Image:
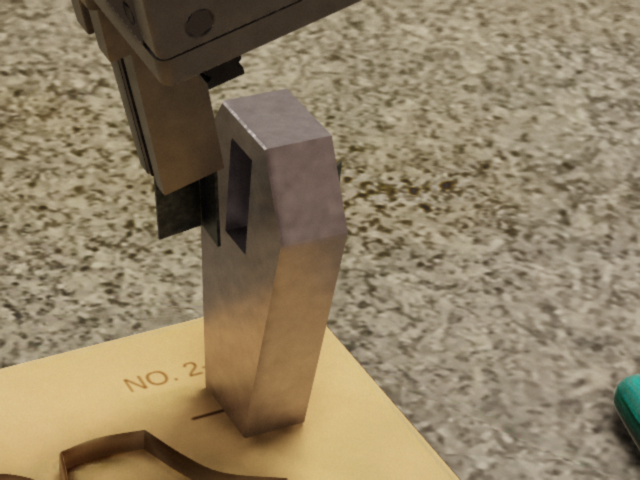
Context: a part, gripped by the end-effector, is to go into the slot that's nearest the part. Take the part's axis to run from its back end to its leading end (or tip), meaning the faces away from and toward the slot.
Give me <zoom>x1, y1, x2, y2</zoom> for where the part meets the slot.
<zoom>110, 100, 320, 310</zoom>
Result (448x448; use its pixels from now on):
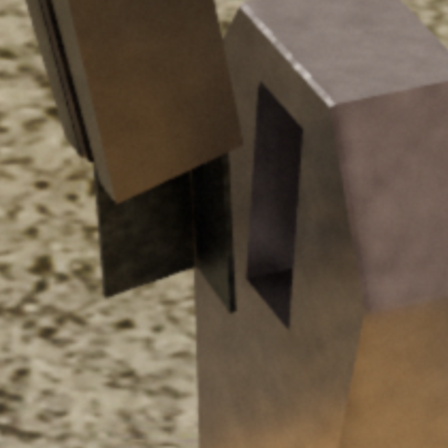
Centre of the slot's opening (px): (273, 205)
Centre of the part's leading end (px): (213, 202)
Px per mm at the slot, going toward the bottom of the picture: 9.1
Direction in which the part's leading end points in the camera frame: [0.89, -0.32, 0.34]
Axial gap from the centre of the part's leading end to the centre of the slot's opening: 7 mm
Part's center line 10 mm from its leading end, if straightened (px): (130, 220)
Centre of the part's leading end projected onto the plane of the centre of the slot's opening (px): (275, 189)

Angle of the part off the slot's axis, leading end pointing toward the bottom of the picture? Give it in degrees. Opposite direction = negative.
-6

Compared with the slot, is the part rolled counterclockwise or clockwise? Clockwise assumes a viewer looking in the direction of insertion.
Clockwise

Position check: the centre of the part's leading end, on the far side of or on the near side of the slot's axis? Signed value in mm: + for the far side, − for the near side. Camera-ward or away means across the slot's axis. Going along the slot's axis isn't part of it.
-1

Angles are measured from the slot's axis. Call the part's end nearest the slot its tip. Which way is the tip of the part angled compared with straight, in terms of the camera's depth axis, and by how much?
Toward the camera, 5°

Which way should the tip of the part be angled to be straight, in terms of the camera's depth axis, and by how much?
Away from the camera, 5°
